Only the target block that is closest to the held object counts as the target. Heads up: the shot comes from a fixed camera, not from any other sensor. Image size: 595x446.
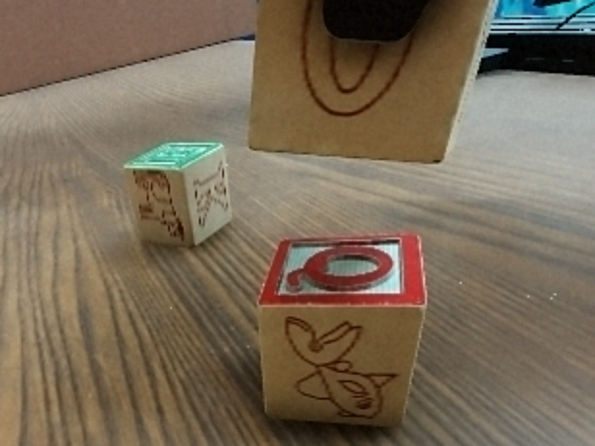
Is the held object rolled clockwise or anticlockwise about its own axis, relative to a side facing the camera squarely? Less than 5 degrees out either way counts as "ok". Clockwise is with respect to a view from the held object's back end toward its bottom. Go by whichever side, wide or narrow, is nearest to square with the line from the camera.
Clockwise
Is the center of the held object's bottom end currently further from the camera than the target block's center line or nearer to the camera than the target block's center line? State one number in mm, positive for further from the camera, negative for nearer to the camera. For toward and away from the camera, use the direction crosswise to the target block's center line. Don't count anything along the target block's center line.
2
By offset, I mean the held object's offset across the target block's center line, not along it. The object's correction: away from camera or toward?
Toward the camera.
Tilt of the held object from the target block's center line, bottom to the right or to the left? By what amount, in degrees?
Left, 8 degrees
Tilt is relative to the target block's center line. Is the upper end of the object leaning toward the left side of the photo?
No
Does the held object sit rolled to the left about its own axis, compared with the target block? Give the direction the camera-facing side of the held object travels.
Yes
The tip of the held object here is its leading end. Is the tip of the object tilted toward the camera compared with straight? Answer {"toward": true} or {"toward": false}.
{"toward": true}
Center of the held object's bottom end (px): (355, 150)
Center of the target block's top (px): (342, 266)
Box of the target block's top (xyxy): [254, 231, 429, 304]
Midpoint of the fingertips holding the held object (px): (371, 50)
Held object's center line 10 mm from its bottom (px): (369, 78)
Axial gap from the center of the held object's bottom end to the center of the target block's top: 20 mm
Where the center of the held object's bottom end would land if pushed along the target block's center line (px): (348, 260)
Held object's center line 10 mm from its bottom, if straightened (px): (360, 80)
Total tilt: 13 degrees
